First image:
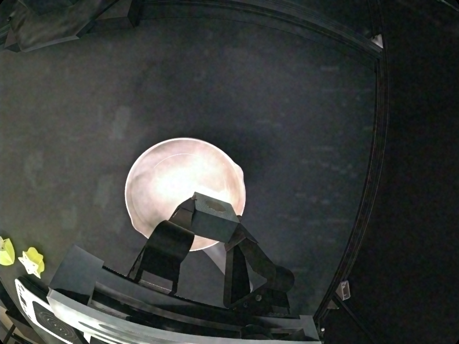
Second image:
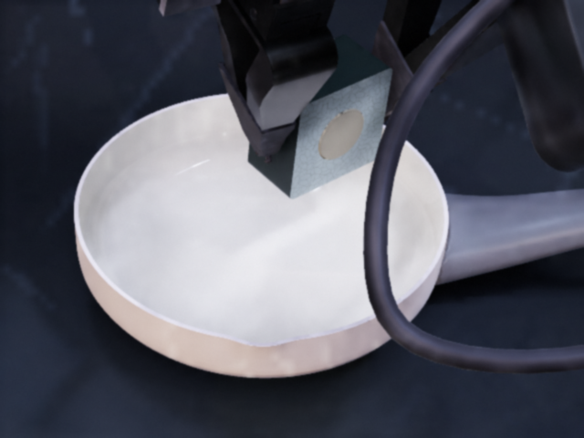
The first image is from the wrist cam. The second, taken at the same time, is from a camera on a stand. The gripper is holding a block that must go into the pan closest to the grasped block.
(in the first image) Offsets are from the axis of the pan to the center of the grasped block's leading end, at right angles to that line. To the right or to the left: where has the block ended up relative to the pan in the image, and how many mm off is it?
To the right, 22.8 mm
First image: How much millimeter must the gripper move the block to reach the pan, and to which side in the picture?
22.8 mm to the left
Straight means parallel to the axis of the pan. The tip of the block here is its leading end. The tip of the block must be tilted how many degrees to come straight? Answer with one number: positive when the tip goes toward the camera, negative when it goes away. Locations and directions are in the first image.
-3°
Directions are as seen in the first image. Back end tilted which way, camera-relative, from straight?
Away from the camera.
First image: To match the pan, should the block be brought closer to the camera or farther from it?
Closer
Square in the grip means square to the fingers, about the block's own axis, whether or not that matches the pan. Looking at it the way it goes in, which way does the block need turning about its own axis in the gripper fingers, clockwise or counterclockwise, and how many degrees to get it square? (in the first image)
9° clockwise
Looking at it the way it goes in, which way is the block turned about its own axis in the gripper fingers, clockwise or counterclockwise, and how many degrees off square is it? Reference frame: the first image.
9° counterclockwise
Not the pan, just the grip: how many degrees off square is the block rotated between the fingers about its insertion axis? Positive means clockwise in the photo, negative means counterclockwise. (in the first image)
-9°
